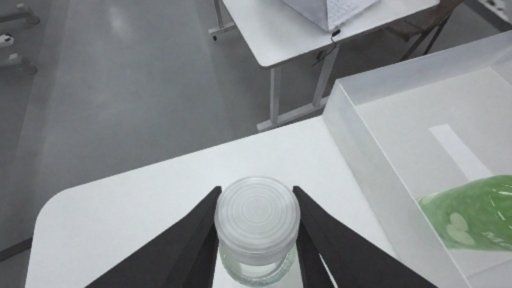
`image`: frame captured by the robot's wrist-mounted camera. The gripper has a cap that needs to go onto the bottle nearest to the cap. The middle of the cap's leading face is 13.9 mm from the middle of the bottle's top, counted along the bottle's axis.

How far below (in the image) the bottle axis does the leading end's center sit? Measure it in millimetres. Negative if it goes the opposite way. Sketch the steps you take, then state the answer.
Leading end at (257, 221), bottle at (254, 239)
Gap along the axis ≈ 13.9 mm
Pushed straight on, it lands at (258, 224)
Its miss has a component of 15.0 px toward the top of the picture
Scale that way ≈ 1.97 px/mm
Offset = 15.0 / 1.97 = 7.6 mm
So: -7.6

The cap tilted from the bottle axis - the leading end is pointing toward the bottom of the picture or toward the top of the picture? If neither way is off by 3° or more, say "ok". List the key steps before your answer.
Leading end at (257, 221)
10 mm back along its center line: (257, 211)
If it were straight, that would be at (256, 219)
The difference has a component of 8.2 px toward the top of the picture
At about 2.28 px/mm, that's 8.2 / 2.28 = 3.6 mm
Its rear end leans asin(3.6 / 10) = 21° that way, so its leading end points toward the bottom of the picture
So: down

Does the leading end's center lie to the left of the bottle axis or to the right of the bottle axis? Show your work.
Leading end at (257, 221), bottle at (254, 239)
Gap along the axis ≈ 13.9 mm
Pushed straight on, it lands at (258, 224)
Its miss has a component of 4.8 px right
Scale that way ≈ 1.81 px/mm
Offset = 4.8 / 1.81 = 2.7 mm
So: right
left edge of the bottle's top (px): (222, 239)
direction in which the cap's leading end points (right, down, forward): [0.03, 0.73, 0.68]
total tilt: 21°
